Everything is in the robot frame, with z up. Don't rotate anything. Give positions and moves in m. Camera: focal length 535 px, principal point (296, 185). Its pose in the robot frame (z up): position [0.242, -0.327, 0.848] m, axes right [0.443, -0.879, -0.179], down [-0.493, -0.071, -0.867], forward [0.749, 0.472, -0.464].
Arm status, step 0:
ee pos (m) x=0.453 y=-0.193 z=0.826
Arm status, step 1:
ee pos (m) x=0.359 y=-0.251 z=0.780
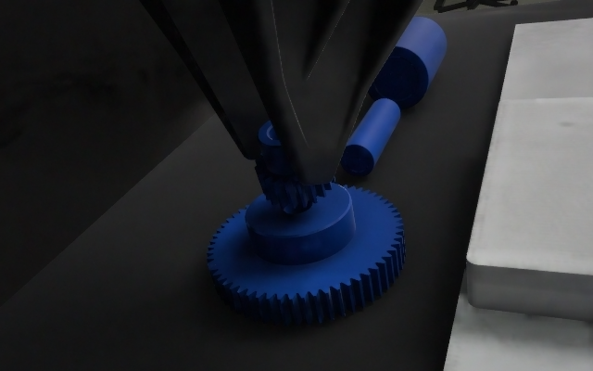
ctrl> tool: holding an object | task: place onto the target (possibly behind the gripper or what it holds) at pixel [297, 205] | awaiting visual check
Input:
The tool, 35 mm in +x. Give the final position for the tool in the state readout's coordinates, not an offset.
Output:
x=0.394 y=-0.251 z=0.780
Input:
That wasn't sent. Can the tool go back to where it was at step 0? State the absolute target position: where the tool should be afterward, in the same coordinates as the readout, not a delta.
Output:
x=0.453 y=-0.193 z=0.826
